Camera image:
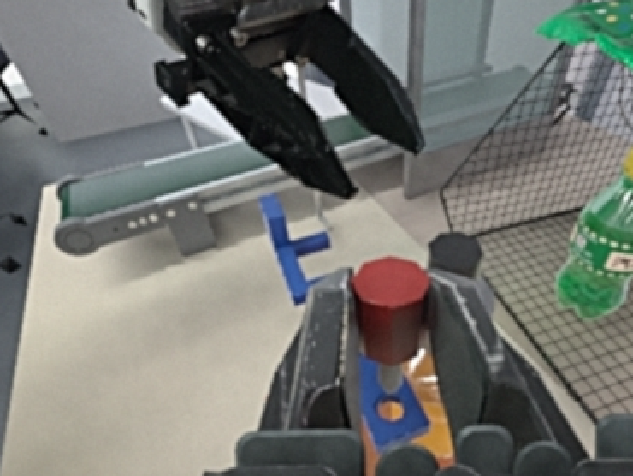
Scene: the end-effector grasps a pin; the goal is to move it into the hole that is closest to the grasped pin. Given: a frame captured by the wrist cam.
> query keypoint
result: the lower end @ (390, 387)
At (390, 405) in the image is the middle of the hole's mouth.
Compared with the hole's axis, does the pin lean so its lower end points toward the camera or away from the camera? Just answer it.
toward
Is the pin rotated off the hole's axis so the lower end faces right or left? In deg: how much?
right, 0.1 deg
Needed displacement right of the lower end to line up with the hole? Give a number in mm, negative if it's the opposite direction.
0.2
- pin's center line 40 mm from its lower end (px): (390, 285)
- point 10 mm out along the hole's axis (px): (391, 389)
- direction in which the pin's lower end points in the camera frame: [0.03, 0.78, 0.62]
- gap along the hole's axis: 11.1 mm
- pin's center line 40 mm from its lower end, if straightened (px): (391, 295)
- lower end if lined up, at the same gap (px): (391, 387)
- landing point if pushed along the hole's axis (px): (390, 406)
